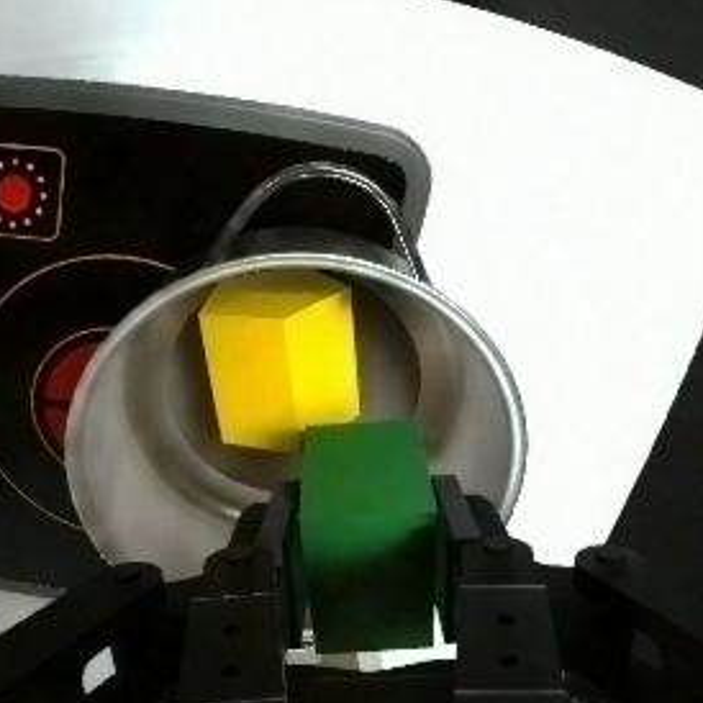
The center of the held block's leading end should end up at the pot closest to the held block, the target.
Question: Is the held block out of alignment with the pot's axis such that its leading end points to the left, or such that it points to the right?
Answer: right

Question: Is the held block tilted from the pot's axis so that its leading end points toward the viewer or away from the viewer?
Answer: away

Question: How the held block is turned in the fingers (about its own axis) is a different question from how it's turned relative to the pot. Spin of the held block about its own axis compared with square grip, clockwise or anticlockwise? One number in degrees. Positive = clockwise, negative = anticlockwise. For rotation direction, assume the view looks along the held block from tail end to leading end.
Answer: 0
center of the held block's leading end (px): (365, 489)
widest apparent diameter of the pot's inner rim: 442 px
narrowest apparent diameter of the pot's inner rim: 368 px
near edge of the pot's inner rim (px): (270, 266)
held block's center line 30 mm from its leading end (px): (370, 567)
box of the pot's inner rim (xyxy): [75, 266, 517, 635]
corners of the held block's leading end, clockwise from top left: (305, 425), (418, 419), (418, 545), (318, 551)
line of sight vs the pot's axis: 36°
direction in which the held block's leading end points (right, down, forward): [-0.06, -0.50, 0.86]
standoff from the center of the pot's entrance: 7.2 mm
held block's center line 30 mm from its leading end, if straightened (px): (379, 571)
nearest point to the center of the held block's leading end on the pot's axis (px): (298, 500)
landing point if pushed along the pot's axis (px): (362, 472)
